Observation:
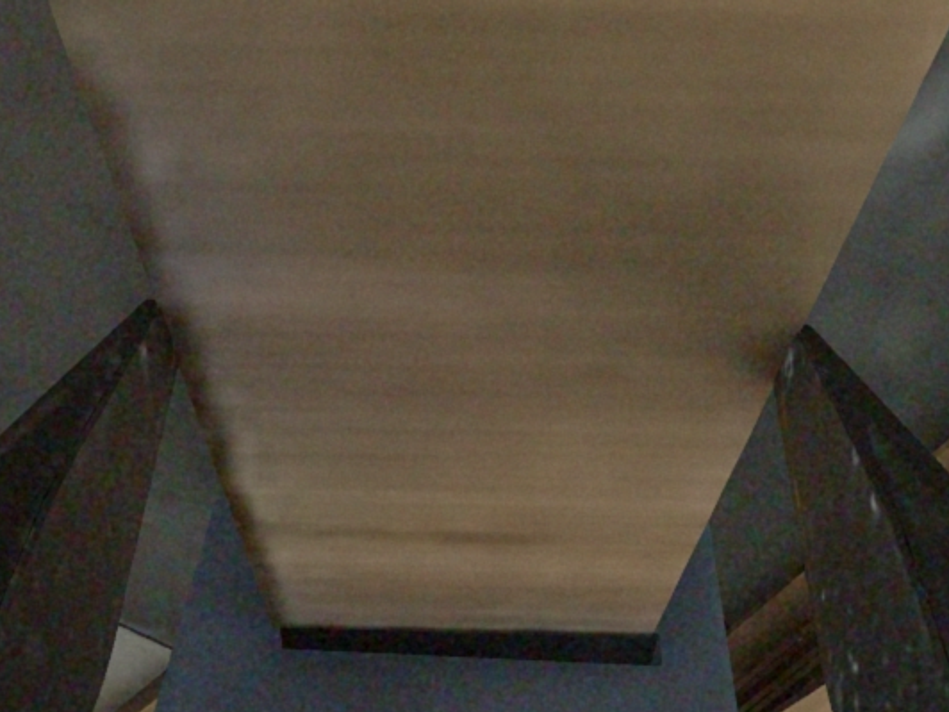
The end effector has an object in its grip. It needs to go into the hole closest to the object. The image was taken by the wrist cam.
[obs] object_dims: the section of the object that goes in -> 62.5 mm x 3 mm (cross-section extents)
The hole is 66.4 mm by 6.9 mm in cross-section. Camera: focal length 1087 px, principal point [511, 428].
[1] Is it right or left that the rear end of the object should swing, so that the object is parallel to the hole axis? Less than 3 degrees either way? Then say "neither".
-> neither

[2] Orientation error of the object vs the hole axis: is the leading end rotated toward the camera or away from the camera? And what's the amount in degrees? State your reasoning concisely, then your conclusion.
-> If it were straight, the object would be seen about 36° from end-on
It's seen about 21° from end-on
Its rear end leans 36 - 21 = 15° toward the camera, so its leading end points away from the camera
Answer: 15 degrees away

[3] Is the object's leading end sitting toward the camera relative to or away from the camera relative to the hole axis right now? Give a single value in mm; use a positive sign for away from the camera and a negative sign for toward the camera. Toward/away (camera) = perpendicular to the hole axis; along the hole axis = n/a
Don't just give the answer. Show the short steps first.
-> Leading end at [463, 624], hole at [468, 640]
Gap along the axis ≈ 7.4 mm
Pushed straight in, it lands at [462, 650]
Its miss has a component of 10.4 px toward the camera
Scale that way ≈ 4.89 px/mm
Offset = 10.4 / 4.89 = 2.1 mm
Answer: -2.1

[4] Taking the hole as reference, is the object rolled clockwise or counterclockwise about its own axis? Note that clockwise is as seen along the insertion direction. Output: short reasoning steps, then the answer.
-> Across its leading end, its midline runs from [273, 618] to [649, 630]
Matched to the hole, that would run from [274, 613] to [650, 635]
So it's rolled about 2° counterclockwise
Answer: Counterclockwise
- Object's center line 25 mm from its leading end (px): [468, 562]
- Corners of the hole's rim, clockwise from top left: [277, 614], [659, 632], [662, 666], [270, 648]
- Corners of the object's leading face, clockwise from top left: [274, 610], [649, 621], [650, 638], [272, 627]
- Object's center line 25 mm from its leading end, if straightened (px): [467, 524]
